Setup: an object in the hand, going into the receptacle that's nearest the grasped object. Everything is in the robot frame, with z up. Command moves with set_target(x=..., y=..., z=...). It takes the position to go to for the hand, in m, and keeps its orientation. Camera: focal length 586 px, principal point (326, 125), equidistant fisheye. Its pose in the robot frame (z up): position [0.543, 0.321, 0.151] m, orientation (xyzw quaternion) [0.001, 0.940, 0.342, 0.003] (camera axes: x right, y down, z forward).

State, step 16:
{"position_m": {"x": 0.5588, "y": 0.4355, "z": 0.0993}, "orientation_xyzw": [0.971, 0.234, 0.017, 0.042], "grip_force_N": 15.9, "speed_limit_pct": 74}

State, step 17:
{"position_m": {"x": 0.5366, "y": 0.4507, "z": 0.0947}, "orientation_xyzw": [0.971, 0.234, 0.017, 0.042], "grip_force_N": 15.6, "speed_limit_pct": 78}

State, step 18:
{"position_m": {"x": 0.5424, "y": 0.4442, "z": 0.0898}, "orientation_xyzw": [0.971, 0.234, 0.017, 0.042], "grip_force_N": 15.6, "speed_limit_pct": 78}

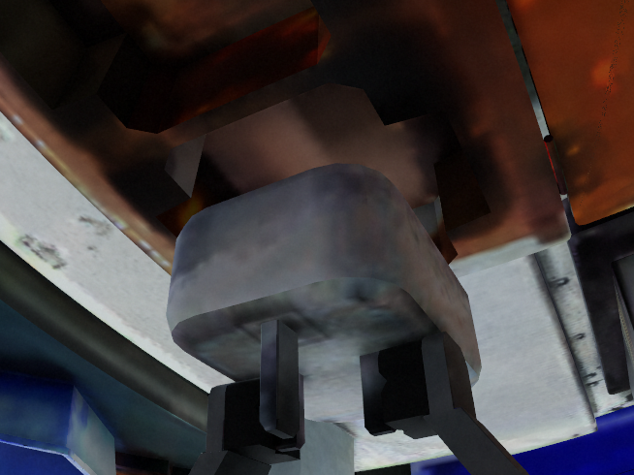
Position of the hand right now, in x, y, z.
{"x": 0.5424, "y": 0.4442, "z": 0.0898}

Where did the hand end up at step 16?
{"x": 0.5588, "y": 0.4355, "z": 0.0993}

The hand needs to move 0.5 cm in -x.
set_target(x=0.5374, y=0.4442, z=0.0898)
